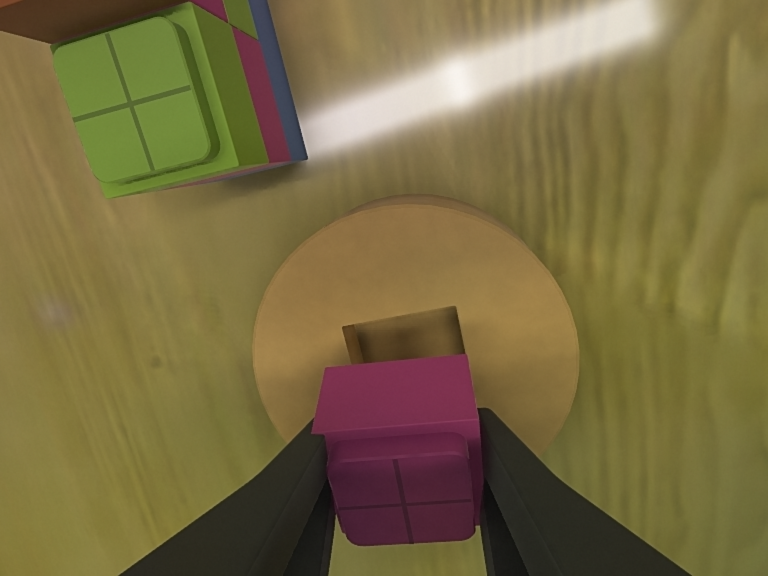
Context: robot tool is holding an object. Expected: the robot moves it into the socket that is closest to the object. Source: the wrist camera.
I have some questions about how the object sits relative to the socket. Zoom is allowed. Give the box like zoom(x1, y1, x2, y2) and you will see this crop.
zoom(270, 260, 570, 560)
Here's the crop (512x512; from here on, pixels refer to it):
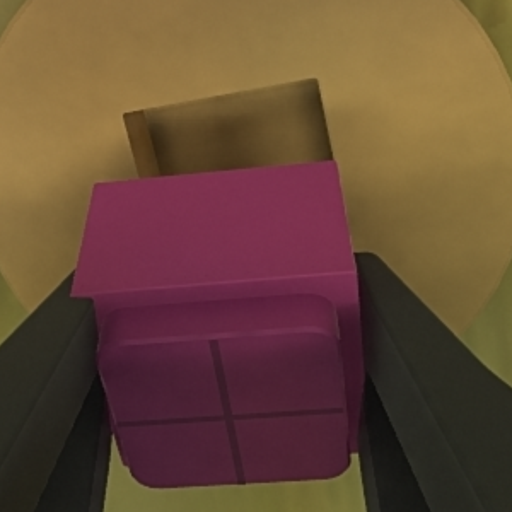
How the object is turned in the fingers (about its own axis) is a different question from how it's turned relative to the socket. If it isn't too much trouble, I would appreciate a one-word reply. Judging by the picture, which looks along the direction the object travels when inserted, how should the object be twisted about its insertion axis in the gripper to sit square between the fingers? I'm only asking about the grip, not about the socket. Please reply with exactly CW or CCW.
CW
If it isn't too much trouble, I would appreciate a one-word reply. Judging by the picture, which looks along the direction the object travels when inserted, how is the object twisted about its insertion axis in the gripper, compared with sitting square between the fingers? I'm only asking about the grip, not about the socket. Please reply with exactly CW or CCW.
CCW
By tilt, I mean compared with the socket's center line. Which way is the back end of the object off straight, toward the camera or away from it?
Away from the camera, by 14°.
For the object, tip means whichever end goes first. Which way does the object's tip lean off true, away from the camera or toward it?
Toward
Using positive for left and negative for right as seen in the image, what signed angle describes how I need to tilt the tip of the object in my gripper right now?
-6°
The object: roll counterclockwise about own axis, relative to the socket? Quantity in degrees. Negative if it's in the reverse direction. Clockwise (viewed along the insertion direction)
-6
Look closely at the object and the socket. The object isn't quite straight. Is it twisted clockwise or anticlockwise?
clockwise
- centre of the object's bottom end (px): [228, 261]
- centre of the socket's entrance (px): [238, 186]
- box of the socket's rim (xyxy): [121, 77, 354, 285]
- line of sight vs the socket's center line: 25°
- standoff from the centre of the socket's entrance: 25.1 mm
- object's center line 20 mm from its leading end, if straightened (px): [216, 350]
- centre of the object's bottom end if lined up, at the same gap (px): [228, 264]
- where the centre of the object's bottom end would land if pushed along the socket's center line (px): [239, 184]
